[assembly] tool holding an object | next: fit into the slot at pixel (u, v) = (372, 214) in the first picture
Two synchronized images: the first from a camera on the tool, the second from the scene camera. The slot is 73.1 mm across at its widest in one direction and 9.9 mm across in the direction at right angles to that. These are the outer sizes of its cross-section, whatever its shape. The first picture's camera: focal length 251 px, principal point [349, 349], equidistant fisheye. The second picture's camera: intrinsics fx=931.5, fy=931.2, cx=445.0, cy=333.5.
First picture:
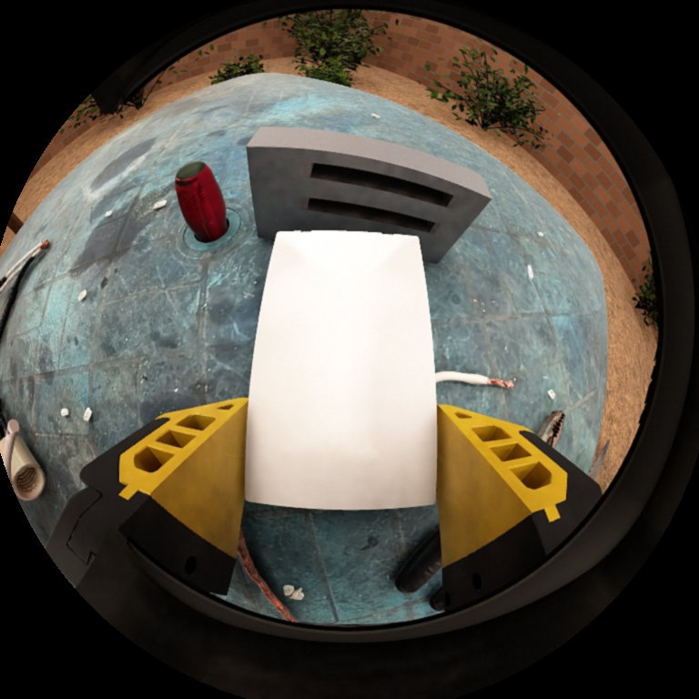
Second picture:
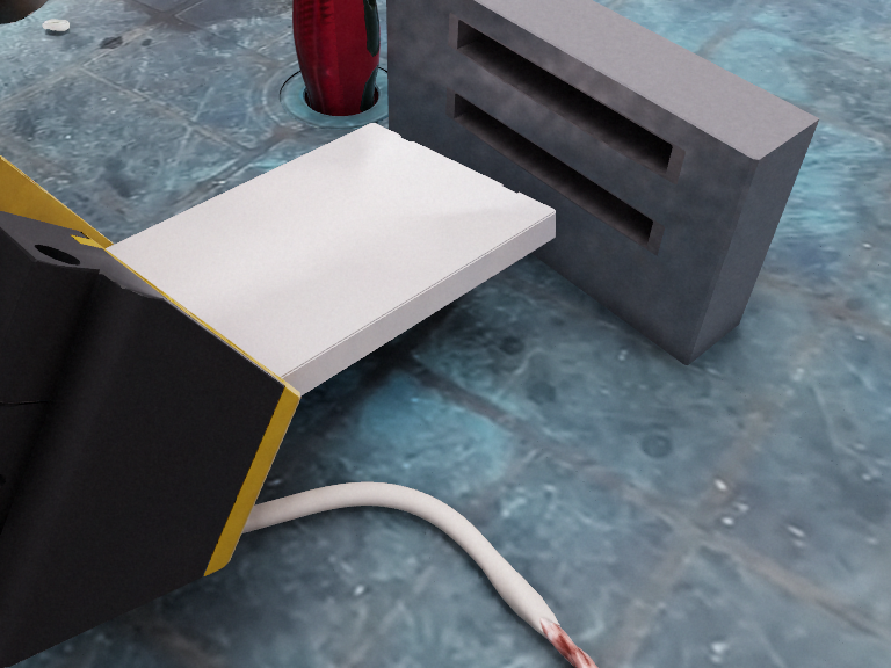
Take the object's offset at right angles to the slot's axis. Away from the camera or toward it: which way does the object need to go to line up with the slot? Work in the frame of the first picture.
away

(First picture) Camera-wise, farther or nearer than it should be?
Nearer

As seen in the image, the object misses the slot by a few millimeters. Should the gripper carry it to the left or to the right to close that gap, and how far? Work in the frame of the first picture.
To the right, 13 mm

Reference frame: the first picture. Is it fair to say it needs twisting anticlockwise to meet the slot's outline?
No

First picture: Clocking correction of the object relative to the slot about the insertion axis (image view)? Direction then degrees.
CW 9.7 deg

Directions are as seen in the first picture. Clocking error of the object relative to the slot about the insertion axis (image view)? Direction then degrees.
CCW 9.7 deg
